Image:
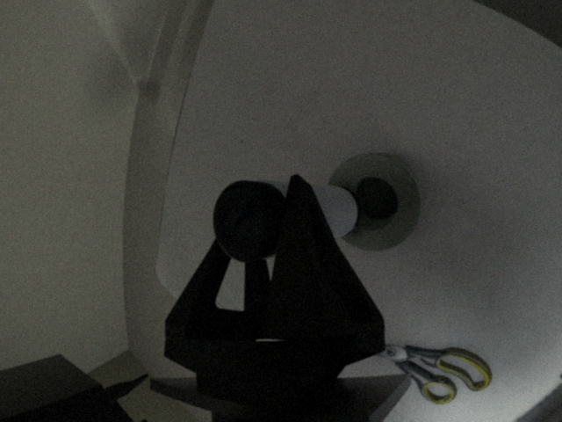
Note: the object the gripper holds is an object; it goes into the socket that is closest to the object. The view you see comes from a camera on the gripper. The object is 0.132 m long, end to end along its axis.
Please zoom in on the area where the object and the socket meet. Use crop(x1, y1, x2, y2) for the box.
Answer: crop(180, 100, 480, 400)
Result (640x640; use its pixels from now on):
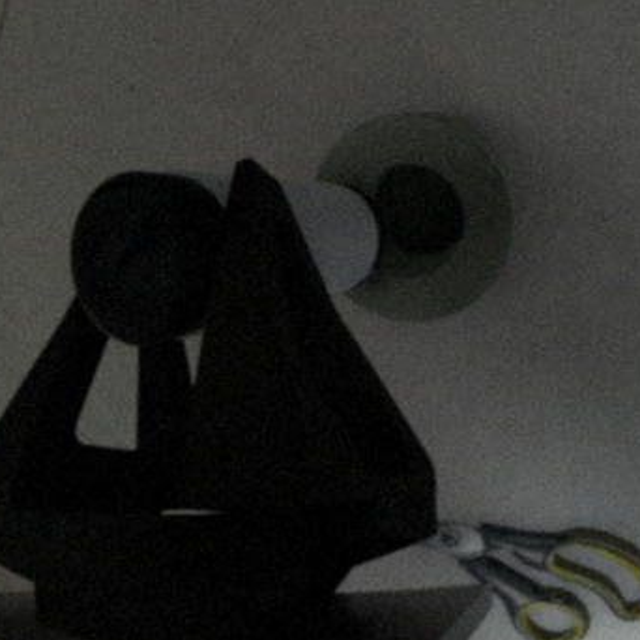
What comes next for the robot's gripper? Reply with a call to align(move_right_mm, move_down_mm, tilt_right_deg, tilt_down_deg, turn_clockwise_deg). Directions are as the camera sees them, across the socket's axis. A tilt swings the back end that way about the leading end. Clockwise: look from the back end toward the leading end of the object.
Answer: align(27.6, -9.1, 2, 10, 0)
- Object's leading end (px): [335, 238]
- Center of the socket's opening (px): [406, 221]
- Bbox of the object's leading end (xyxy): [286, 183, 387, 291]
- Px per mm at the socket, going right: 2.5
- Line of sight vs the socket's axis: 16°
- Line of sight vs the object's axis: 20°
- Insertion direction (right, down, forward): [0.50, -0.22, 0.84]
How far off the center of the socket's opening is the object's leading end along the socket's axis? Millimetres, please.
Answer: Can't tell exactly at this size: about 0 to 21 mm. A closer look would help.
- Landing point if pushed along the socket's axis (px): [338, 235]
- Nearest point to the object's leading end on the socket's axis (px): [404, 224]
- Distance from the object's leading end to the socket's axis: 29 mm
